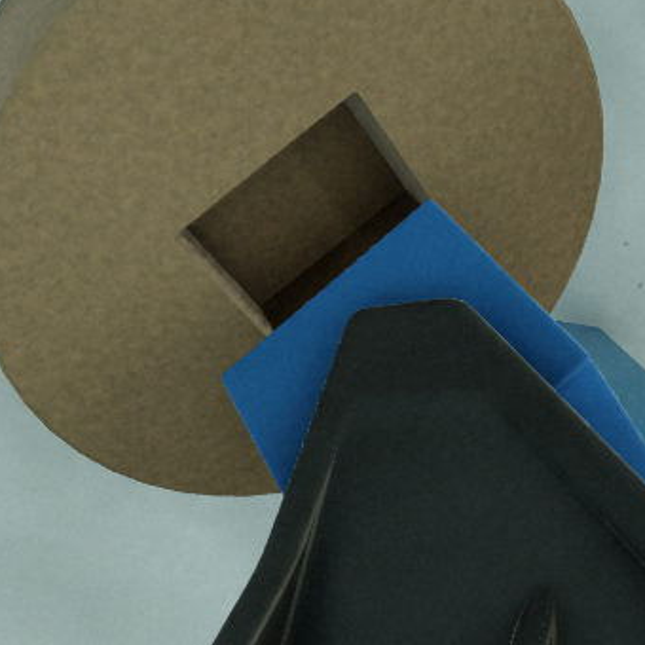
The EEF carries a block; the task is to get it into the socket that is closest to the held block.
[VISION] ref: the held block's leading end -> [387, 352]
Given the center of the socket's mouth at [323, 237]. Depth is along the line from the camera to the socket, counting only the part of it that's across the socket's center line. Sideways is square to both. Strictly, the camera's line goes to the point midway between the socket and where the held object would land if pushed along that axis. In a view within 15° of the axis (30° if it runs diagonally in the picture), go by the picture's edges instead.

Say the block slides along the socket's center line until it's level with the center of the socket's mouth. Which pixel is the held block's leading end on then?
[305, 245]
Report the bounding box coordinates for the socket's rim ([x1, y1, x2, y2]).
[172, 90, 456, 366]
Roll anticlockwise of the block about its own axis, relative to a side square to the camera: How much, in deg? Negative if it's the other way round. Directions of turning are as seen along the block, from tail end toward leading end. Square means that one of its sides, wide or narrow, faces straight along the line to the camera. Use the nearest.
5
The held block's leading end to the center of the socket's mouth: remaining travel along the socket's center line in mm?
26.5 mm
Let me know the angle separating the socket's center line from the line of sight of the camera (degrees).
36 degrees
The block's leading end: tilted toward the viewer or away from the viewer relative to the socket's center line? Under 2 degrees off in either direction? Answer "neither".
toward
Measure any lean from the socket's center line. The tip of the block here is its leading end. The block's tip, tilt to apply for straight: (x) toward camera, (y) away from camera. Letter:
y
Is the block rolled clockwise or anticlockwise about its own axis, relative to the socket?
anticlockwise
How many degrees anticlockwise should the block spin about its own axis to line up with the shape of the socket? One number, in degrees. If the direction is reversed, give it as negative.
-2
